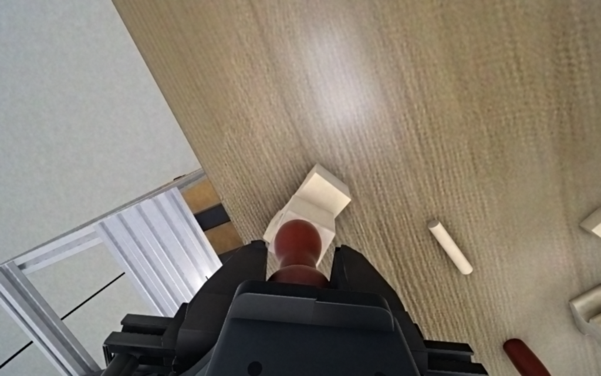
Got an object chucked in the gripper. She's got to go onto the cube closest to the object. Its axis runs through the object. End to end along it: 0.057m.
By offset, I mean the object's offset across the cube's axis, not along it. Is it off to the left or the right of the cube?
left
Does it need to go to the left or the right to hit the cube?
right
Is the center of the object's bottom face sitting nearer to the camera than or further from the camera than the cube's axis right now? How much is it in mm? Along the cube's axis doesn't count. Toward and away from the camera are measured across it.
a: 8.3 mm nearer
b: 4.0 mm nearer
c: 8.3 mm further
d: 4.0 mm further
b
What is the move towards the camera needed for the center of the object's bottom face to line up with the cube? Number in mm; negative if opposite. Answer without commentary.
-4.0
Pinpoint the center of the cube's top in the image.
(301, 242)
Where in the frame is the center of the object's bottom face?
(297, 238)
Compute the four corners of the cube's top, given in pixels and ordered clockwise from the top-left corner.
(287, 209), (337, 234), (313, 273), (266, 251)
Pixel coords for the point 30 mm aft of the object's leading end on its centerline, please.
(297, 272)
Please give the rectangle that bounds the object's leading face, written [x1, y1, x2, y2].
[275, 218, 319, 257]
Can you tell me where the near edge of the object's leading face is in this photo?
(301, 218)
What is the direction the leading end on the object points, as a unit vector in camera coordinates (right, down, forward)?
[-0.01, -0.31, 0.95]
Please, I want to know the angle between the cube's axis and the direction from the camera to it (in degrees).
30°
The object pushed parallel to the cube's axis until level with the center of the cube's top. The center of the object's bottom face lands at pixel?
(298, 235)
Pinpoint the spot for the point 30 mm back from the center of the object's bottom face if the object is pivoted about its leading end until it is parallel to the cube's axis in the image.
(290, 271)
